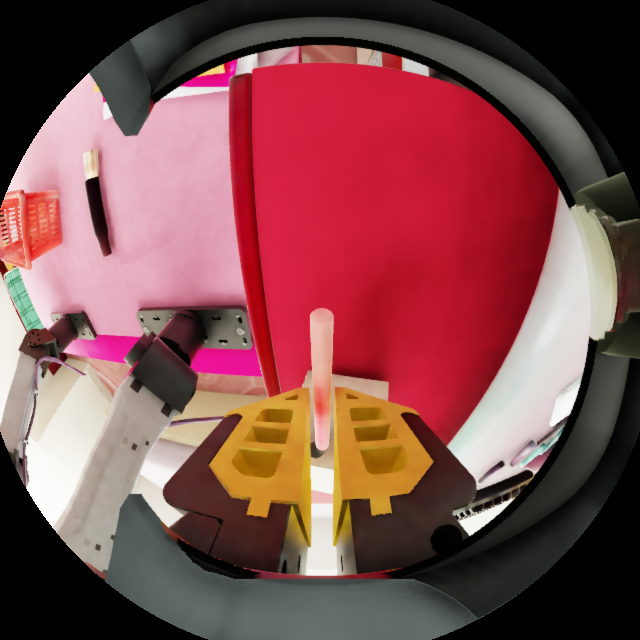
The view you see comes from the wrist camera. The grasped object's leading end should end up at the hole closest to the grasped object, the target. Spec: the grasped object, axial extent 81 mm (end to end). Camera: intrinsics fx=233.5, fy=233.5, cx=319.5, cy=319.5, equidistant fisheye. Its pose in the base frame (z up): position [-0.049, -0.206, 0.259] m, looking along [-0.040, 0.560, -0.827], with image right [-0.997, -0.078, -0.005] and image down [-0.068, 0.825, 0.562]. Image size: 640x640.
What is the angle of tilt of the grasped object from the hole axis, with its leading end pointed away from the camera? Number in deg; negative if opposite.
-1.2
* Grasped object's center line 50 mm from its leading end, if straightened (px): [322, 387]
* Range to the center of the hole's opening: 13.5 cm
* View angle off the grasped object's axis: 26.5°
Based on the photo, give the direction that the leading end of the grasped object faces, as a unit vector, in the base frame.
[-0.09, 1.00, 0.02]
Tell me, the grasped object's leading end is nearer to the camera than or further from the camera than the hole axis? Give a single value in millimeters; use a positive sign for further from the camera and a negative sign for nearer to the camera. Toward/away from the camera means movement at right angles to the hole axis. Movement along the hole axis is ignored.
+1
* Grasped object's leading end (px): [322, 444]
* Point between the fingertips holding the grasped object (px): [321, 394]
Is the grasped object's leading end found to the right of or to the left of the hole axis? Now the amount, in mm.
Right, 4 mm
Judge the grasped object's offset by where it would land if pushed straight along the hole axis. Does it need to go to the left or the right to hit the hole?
left
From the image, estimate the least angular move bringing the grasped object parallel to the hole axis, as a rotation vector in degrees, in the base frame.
[-1, 0, 0]
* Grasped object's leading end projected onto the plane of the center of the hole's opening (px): [322, 448]
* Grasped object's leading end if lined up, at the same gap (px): [315, 445]
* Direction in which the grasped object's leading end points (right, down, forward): [0.01, 0.84, 0.54]
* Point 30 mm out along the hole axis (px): [314, 423]
